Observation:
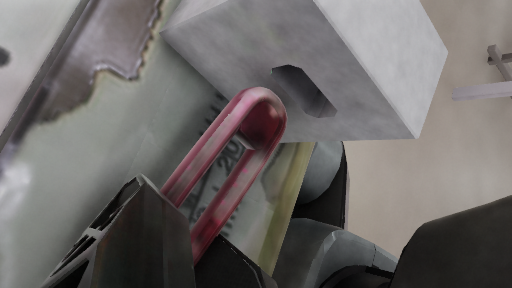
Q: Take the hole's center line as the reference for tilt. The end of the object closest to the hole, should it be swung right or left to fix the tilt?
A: It should be swung left.
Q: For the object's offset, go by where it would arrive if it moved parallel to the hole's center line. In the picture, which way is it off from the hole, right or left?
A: left
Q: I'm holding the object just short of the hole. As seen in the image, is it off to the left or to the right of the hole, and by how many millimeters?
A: To the left, 7 mm
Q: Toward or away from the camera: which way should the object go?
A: Toward the camera
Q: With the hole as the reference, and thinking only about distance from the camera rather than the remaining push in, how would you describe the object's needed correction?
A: Closer to the camera
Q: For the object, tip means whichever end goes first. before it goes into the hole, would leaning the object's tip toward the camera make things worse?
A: yes
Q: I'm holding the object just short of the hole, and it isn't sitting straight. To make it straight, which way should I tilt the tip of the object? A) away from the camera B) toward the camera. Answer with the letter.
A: A
